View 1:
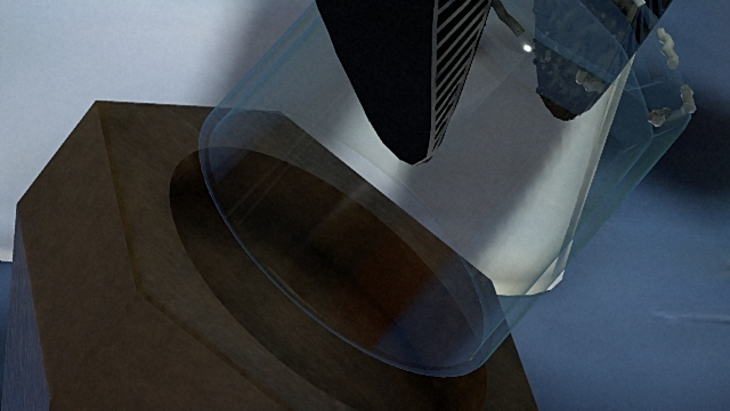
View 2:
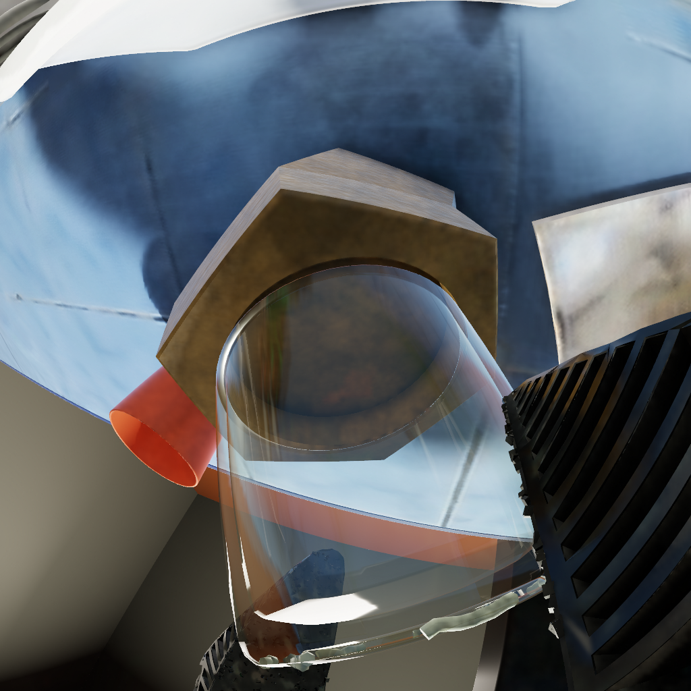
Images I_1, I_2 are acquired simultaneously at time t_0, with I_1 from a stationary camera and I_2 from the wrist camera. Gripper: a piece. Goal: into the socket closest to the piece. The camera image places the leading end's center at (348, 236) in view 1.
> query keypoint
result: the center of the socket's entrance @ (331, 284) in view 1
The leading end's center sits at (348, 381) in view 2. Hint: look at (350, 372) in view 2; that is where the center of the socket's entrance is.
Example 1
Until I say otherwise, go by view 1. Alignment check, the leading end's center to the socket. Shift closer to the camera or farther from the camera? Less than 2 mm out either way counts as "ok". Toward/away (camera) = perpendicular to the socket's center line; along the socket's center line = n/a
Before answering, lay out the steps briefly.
View 1: leading end at (348, 236), socket at (331, 284)
View 2: leading end at (348, 381), socket at (350, 372)
Let g be the gap along the axis, d the offset away from view 1's camera, and s the offset to the right in view 1
s ≈ -3.6 mm
In view 1 it looks 9.4 mm out along the axis: 0.9 g + 0.44 d = 9.4
In view 2 it looks 2.5 mm out along the axis: 0.71 g - 0.61 d + 0.36 s = 2.5
Solving: g = 8.6 mm, d = 3.8 mm
Answer: closer
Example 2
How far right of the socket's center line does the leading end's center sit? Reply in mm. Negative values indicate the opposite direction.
-3.6
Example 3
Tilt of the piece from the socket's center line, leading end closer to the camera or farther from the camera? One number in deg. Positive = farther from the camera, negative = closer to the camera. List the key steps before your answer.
If it were straight, the piece would be seen about 65° from end-on
It's seen about 64° from end-on
Its back end leans 65 - 64 = 1° closer to the camera, so its leading end points farther from the camera
Answer: 1
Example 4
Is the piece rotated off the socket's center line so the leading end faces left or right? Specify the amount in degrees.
left, 2°
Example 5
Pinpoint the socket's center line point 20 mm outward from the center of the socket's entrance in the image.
(390, 214)
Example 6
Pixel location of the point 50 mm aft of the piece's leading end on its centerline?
(504, 63)
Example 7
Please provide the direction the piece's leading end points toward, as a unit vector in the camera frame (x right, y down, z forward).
[-0.60, 0.67, 0.43]
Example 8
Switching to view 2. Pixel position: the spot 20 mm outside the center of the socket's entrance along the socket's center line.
(364, 421)
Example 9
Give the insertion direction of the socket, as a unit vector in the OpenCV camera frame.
[-0.19, -0.62, 0.76]
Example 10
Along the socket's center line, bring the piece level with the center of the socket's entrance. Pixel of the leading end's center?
(343, 361)
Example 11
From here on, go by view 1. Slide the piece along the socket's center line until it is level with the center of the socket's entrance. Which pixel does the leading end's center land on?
(323, 266)
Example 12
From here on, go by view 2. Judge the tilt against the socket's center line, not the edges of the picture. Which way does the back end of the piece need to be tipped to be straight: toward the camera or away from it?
The back end needs to be tipped toward the camera.
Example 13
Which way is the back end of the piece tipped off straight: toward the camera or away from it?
The back end is tipped away from the camera.
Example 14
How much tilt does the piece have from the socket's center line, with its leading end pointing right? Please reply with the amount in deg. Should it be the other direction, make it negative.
-1
